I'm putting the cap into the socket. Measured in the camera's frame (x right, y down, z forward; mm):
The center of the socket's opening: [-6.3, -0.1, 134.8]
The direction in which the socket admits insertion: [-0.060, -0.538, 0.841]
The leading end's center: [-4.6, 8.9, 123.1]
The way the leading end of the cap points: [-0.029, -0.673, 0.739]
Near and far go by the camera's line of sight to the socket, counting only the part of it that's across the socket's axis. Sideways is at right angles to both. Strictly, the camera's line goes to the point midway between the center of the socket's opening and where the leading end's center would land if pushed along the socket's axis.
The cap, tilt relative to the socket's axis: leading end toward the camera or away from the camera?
toward

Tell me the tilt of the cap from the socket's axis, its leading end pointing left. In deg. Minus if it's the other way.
-2

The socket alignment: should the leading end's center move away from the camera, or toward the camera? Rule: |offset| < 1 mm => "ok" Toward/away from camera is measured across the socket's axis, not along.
toward

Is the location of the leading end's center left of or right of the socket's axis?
right
